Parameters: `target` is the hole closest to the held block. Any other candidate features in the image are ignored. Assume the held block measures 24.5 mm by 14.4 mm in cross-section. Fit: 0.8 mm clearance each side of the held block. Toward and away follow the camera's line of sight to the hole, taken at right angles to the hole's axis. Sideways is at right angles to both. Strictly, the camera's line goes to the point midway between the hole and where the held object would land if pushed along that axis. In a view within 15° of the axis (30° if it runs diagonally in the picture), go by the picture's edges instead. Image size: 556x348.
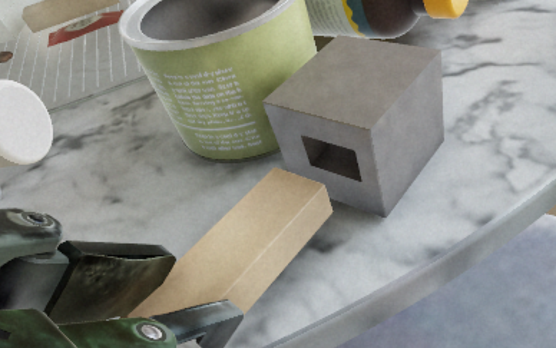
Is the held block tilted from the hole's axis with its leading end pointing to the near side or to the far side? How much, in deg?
Far side, 0.4°

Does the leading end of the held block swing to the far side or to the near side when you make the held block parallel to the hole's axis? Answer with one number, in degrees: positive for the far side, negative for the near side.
-0.4

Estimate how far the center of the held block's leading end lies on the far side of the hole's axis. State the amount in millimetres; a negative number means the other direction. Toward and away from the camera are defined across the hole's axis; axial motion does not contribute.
1.8

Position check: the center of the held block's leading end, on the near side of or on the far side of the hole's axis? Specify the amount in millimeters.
Far side, 1.8 mm

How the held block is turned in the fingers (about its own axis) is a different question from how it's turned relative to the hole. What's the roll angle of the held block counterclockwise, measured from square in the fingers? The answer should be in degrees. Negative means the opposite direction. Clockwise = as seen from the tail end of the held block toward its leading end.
20.2

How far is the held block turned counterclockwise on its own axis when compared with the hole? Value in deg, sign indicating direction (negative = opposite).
0.1
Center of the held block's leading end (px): (304, 188)
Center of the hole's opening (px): (331, 158)
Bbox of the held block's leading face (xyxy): [274, 165, 334, 211]
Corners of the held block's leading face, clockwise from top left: (274, 165), (325, 183), (334, 211), (285, 193)
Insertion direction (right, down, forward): [0.54, -0.70, 0.47]
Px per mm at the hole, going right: 2.6
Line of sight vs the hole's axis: 56.9°
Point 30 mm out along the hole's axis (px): (283, 210)
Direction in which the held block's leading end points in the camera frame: [0.55, -0.68, 0.48]
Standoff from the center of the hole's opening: 16.9 mm
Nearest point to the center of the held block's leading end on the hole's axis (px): (305, 186)
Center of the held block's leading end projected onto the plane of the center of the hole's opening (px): (329, 160)
